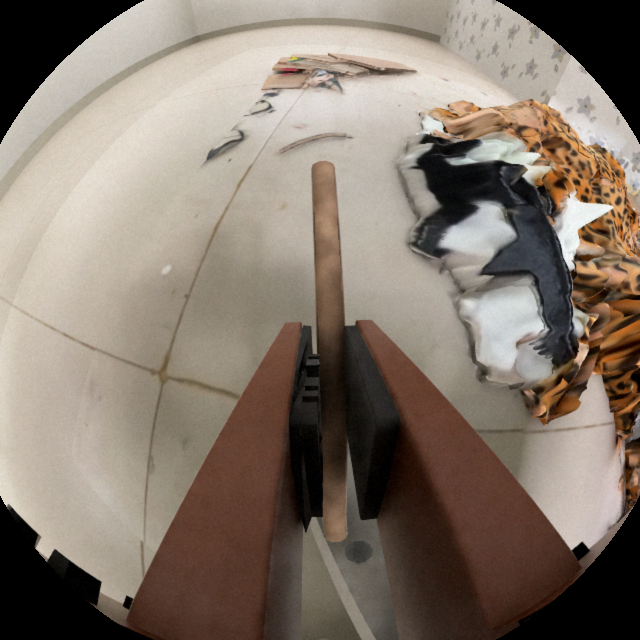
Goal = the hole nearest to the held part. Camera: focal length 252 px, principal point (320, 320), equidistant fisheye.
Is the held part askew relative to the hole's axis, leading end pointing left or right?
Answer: Right

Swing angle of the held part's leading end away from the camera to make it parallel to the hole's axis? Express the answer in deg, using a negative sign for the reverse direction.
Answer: 15

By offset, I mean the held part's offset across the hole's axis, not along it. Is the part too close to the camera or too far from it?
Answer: Too far

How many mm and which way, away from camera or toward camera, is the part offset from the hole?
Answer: 3.1 mm away from the camera.

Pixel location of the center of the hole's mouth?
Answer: (358, 551)

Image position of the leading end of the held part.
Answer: (335, 535)

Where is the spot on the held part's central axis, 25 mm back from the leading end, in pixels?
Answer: (334, 472)

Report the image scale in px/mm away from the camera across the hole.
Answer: 2.4

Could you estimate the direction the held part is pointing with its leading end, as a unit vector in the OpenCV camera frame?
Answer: [0.04, 0.99, -0.09]

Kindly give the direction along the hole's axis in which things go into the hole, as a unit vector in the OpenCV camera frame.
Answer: [0.03, 0.98, 0.18]

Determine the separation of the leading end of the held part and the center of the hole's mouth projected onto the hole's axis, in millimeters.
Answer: 6.3

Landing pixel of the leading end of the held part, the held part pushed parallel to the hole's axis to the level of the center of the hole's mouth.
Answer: (335, 543)

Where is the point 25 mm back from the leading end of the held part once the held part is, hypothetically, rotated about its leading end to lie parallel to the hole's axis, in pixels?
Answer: (336, 487)

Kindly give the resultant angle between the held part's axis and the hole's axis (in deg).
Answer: 15
